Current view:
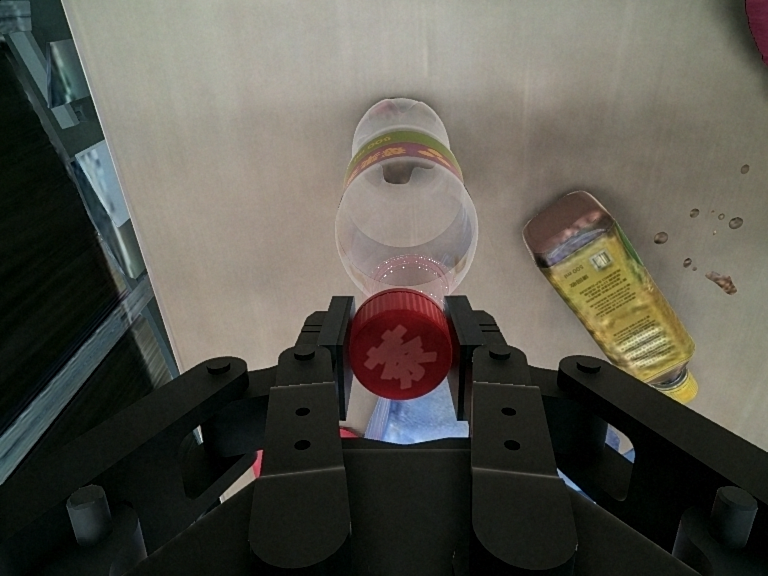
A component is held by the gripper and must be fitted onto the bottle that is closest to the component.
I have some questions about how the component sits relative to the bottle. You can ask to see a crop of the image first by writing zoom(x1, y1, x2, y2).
zoom(300, 210, 500, 410)
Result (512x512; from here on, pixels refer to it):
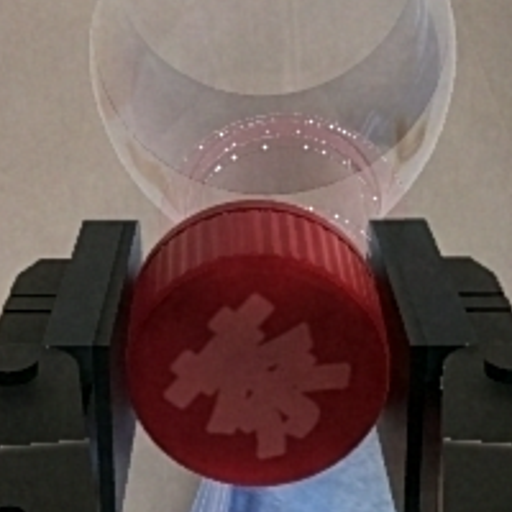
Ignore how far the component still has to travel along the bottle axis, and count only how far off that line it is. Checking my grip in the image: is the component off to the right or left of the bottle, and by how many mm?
Left, 4 mm
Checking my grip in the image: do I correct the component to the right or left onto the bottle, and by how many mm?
Right, 4 mm
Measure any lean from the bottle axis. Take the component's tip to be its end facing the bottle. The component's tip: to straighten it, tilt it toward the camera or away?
Toward, by 9.2°.
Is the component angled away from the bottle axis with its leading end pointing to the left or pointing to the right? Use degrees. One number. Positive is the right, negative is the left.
-0.6
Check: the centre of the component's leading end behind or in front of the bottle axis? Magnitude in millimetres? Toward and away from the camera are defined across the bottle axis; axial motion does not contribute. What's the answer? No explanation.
0 mm
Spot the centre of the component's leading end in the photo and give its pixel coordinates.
(254, 313)
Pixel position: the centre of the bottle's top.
(288, 291)
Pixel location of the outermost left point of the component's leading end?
(131, 317)
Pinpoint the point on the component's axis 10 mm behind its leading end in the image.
(256, 353)
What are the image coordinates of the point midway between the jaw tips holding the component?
(254, 313)
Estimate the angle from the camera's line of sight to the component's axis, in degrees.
26.8
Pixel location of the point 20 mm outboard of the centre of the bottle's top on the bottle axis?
(294, 397)
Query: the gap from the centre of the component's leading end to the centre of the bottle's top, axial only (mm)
5
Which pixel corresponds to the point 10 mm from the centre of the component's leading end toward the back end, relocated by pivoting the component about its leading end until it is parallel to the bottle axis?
(255, 365)
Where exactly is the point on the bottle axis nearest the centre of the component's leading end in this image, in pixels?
(289, 313)
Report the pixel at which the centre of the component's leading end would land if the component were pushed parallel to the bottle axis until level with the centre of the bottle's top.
(254, 290)
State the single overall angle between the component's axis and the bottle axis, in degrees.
9.2
